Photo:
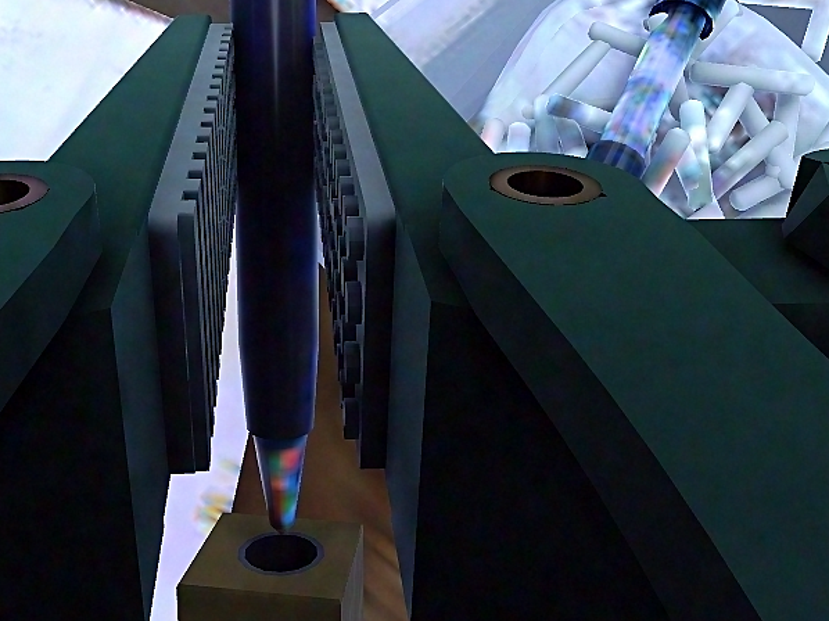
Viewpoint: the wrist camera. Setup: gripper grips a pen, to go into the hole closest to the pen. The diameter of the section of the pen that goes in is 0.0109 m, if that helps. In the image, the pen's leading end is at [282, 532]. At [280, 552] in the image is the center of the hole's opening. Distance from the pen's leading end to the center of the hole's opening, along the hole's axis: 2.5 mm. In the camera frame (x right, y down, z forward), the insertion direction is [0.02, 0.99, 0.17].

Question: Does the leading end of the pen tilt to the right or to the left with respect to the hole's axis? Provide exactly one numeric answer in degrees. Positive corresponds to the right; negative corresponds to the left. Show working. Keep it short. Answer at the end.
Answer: Leading end at [282, 532]
50 mm back along its center line: [276, 224]
If it were straight, that would be at [274, 219]
The difference has a component of 1.9 px to the right
At about 6.8 px/mm, that's 1.9 / 6.8 = 0.3 mm
Its tail end leans asin(0.3 / 50) = 0° that way
So: 0

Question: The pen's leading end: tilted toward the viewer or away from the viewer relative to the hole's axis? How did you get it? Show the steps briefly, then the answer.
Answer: If it were straight, the pen would be seen about 62° from end-on
It's seen about 58° from end-on
Its tail end leans 62 - 58 = 4° toward the viewer, so its leading end points away from the viewer
So: away

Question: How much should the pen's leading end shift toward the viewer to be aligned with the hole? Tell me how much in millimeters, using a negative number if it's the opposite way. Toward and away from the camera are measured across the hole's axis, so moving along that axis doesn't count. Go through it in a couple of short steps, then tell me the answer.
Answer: Leading end at [282, 532], hole at [280, 552]
Gap along the axis ≈ 2.5 mm
Pushed straight in, it lands at [282, 546]
Its miss has a component of 5.5 px away from the viewer
Scale that way ≈ 3.21 px/mm
Offset = 5.5 / 3.21 = 1.7 mm
So: 1.7

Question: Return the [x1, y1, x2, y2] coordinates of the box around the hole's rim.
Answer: [244, 534, 317, 571]

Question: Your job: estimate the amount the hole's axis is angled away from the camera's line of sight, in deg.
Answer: 61°

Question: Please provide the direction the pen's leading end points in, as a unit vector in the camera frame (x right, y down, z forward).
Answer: [0.01, 0.97, 0.24]
